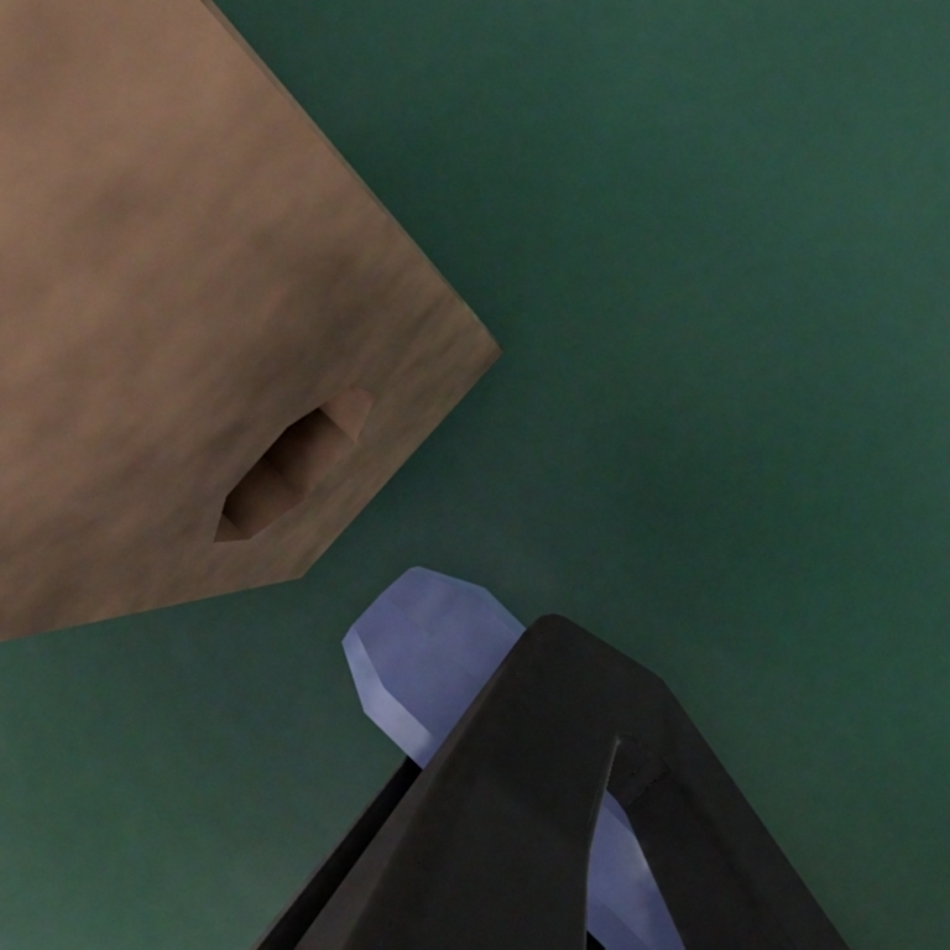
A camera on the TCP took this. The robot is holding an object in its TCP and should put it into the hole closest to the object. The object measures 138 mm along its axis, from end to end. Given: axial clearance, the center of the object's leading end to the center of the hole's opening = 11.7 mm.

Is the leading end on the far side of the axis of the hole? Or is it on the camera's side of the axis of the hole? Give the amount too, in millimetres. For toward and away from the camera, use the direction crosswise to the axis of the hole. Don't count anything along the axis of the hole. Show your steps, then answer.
Leading end at [380, 603], hole at [297, 466]
Gap along the axis ≈ 11.7 mm
Pushed straight in, it lands at [293, 518]
Its miss has a component of 33.9 px away from the camera
Scale that way ≈ 3.0 px/mm
Offset = 33.9 / 3.0 = 11.3 mm
Answer: 11.3 mm to the far side

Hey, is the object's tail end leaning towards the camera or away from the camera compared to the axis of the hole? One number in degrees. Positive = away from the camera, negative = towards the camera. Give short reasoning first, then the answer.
Leading end at [380, 603]
20 mm back along its center line: [536, 756]
If it were straight, that would be at [536, 756]
The difference has a component of 0.5 px away from the camera
At about 1.16 px/mm, that's 0.5 / 1.16 = 0.4 mm
Its tail end leans asin(0.4 / 20) = 1° that way, so its leading end points towards the camera
Answer: +1
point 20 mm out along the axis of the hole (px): [468, 632]
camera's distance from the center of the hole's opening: 8.0 cm
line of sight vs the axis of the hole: 73°
